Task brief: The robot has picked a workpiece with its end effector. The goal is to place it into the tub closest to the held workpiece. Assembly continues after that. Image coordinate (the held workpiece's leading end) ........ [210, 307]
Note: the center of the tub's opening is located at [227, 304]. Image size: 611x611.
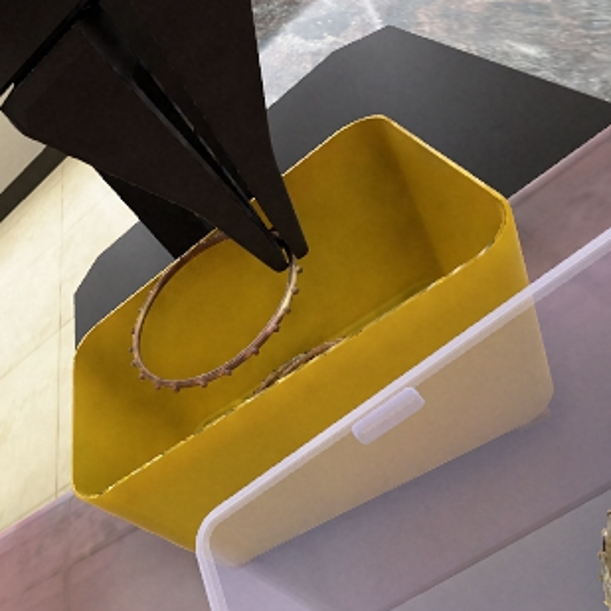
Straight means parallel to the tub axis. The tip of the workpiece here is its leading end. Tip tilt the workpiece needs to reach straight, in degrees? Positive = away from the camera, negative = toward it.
-5°

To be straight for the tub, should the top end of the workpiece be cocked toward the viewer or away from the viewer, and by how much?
Away from the viewer, 5°

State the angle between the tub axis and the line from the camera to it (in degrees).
58°

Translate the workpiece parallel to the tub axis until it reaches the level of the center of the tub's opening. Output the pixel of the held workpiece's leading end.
[215, 313]
